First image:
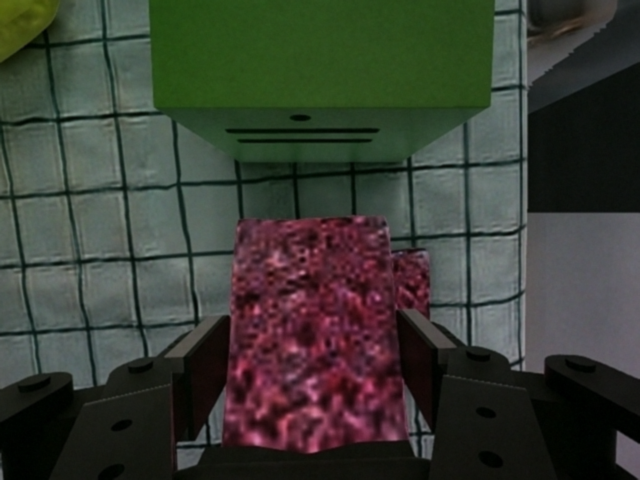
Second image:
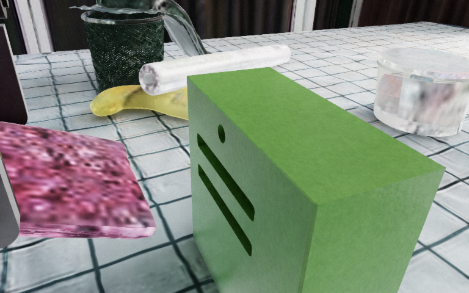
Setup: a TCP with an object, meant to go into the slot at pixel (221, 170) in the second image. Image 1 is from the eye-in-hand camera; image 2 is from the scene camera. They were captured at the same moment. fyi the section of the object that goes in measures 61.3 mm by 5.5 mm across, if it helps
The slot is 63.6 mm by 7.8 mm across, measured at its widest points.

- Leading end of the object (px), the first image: (311, 217)
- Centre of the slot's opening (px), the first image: (302, 131)
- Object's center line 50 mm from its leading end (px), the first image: (312, 347)
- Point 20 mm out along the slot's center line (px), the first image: (303, 179)
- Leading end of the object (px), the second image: (137, 181)
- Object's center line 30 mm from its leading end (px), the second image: (49, 172)
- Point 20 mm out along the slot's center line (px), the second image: (176, 180)
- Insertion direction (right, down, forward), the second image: [0.91, -0.18, 0.37]
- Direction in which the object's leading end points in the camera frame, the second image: [0.82, 0.16, 0.54]
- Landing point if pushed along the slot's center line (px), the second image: (224, 163)
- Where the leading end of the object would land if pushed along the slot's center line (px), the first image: (310, 127)

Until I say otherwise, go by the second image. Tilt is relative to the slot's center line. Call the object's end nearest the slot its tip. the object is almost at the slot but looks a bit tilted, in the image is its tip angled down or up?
its tip is angled down.

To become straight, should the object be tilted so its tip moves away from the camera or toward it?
It should be tilted so its tip moves toward the camera.

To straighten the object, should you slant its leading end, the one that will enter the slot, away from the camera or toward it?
toward

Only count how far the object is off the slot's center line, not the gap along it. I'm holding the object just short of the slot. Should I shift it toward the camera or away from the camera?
I should shift it away from the camera.

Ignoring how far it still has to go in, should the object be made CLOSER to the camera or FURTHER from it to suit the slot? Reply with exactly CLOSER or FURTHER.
FURTHER

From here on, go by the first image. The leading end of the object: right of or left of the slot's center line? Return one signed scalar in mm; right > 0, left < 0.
3.2
